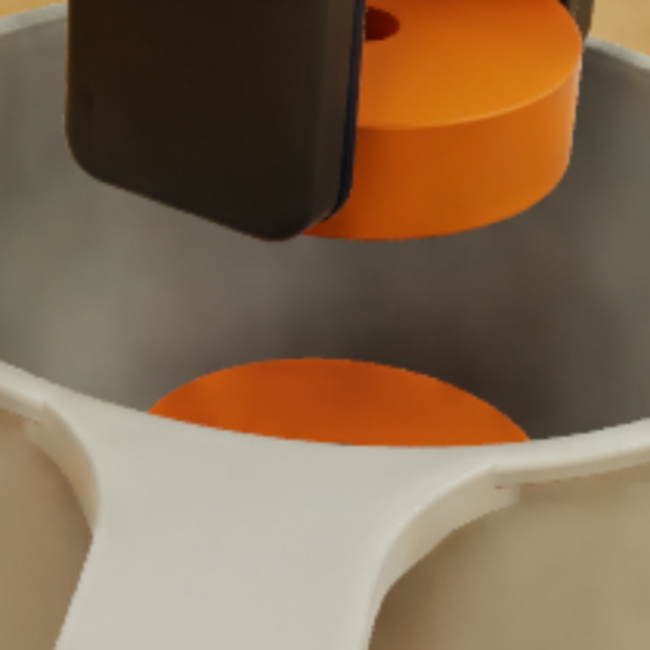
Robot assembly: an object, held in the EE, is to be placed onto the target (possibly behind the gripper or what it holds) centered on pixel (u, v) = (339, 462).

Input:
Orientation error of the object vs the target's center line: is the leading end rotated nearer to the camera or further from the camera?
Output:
Further

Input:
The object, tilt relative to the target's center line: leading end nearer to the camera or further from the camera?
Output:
Further
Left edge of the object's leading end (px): [124, 115]
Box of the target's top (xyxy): [126, 356, 550, 584]
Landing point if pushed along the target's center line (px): [318, 455]
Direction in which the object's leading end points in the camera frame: [-0.07, 0.88, 0.47]
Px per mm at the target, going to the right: 11.6
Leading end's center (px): [347, 133]
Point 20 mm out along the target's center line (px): [358, 257]
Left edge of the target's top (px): [126, 442]
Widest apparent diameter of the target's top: 425 px
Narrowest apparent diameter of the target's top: 224 px
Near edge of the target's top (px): [328, 583]
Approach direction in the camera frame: [-0.08, 0.89, 0.44]

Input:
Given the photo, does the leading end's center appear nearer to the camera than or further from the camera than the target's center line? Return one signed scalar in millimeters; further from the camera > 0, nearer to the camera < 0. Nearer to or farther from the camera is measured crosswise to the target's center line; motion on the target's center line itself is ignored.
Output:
0.8
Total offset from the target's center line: 2.0 mm
